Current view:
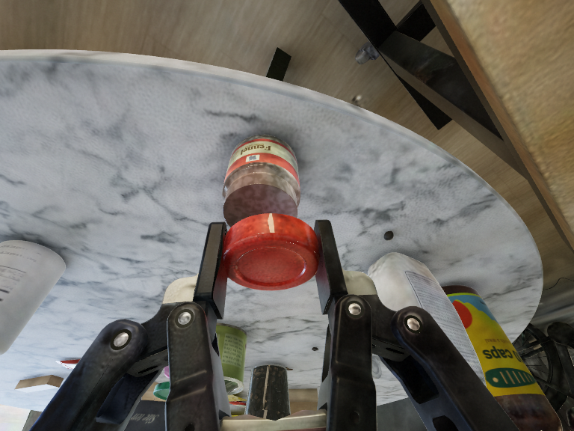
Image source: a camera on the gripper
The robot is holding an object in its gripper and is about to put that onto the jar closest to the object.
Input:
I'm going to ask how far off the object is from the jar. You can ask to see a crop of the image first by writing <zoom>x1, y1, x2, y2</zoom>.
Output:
<zoom>160, 120, 340, 300</zoom>
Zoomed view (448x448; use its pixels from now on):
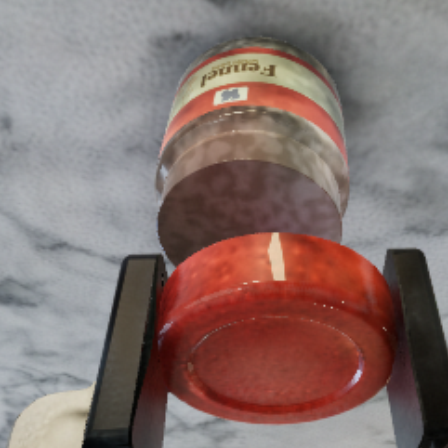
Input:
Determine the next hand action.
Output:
Swing the object's back end 3° closer to the camera, pivoting on its leading end. Move the object 6.0 mm left. Then slide it straight on.
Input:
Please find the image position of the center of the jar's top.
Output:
(250, 235)
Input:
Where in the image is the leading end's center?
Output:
(277, 311)
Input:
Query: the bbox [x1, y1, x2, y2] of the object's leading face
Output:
[161, 231, 391, 372]
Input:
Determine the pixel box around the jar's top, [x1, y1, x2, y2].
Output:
[155, 159, 342, 295]
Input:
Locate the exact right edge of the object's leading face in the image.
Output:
(390, 313)
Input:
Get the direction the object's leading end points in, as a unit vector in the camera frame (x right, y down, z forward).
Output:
[-0.04, -0.73, 0.69]
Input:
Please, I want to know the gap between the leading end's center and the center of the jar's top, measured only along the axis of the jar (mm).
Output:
21.4 mm
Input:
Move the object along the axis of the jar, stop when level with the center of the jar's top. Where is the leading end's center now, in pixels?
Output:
(278, 235)
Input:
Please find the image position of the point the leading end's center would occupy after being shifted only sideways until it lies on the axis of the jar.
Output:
(246, 311)
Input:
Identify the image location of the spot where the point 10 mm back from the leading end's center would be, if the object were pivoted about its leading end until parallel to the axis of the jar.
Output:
(277, 354)
